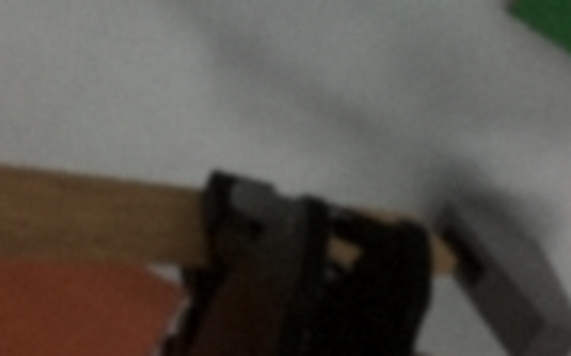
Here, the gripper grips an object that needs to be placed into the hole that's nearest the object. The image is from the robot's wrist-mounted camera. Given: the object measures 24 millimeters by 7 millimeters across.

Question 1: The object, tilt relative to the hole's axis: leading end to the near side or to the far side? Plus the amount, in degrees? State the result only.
Far side, 1°
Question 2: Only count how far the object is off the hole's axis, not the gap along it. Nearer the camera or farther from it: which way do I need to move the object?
Farther from it.
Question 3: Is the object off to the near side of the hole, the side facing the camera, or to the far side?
near
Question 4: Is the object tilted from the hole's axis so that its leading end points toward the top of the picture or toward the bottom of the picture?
Up
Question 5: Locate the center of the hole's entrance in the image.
(460,253)
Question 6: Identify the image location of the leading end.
(433,244)
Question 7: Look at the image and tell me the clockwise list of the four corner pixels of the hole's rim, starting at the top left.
(449,221), (486,268), (472,289), (436,239)
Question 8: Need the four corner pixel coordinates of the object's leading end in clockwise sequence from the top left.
(419,213), (458,260), (448,278), (410,230)
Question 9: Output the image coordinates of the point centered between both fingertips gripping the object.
(226,205)
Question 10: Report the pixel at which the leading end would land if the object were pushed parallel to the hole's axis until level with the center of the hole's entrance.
(475,255)
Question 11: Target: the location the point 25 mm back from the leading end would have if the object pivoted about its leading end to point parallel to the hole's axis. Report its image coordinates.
(376,229)
